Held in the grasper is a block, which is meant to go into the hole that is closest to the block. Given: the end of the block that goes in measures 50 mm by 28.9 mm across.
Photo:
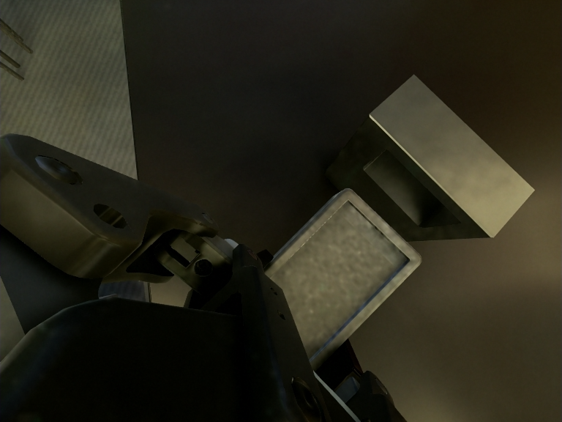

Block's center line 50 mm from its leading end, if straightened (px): [308, 288]
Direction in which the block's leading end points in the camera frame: [0.71, -0.71, 0.02]
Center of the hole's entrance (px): [405, 192]
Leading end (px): [375, 221]
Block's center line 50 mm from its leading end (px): [309, 288]
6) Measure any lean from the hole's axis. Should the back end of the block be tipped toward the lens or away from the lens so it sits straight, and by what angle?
Toward the lens, 8°
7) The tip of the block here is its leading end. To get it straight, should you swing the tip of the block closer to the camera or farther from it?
farther
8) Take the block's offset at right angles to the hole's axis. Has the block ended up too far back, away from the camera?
No
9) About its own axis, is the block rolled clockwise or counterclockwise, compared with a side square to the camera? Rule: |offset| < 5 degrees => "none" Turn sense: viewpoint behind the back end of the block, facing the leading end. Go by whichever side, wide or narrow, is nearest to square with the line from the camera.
Clockwise
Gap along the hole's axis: 26 mm
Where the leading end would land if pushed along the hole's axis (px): [407, 189]
